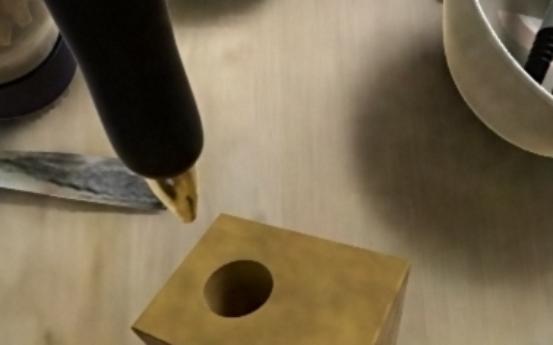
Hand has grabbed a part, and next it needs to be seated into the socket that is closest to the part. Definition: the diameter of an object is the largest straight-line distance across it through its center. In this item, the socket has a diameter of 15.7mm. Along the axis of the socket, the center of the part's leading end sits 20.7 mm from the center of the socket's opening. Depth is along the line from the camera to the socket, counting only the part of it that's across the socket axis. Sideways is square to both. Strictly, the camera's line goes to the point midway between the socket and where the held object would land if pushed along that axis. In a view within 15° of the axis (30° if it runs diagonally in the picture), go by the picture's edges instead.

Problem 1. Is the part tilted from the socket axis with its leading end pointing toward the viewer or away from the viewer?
away

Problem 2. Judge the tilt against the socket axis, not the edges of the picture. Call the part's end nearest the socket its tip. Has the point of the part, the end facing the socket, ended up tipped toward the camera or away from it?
Away from it

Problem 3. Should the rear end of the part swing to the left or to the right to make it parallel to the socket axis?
left

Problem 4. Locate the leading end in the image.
[188, 217]

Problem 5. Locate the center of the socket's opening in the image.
[237, 287]

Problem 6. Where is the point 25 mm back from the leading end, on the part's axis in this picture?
[135, 73]

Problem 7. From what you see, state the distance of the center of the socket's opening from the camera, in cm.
8.3 cm

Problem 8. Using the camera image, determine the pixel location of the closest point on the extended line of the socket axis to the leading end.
[206, 214]
